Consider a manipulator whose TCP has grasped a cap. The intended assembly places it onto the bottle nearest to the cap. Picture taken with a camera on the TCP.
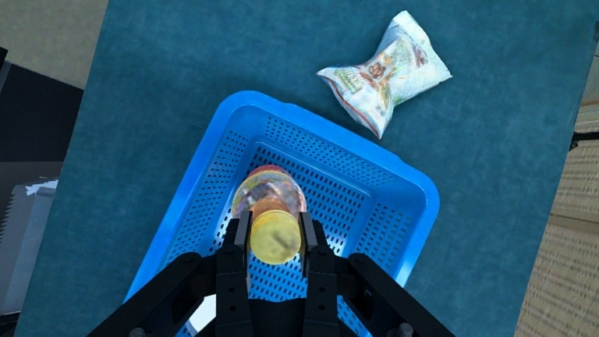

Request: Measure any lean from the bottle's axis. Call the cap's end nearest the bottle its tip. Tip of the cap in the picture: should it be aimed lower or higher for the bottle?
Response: lower

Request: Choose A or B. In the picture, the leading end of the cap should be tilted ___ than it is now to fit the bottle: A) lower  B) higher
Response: A

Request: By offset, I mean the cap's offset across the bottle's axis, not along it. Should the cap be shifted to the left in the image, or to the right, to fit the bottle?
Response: It should be shifted to the left.

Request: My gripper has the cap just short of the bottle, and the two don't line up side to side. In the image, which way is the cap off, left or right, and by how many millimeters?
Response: Right, 4.1 mm

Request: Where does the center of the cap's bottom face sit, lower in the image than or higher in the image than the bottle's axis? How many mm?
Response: Lower, 1.7 mm

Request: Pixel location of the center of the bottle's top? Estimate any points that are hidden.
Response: [269, 222]

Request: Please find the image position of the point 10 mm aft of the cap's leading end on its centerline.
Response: [275, 239]

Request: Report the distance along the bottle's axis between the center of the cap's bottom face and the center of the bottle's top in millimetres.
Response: Unclear from nearly end-on: roughly 6 to 28 mm. A look from the side would settle it.

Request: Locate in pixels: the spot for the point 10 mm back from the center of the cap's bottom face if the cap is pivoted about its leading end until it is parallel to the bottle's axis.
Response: [275, 236]

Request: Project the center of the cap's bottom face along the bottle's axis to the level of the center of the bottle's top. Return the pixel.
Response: [275, 225]

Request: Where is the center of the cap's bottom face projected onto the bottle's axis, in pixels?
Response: [268, 229]
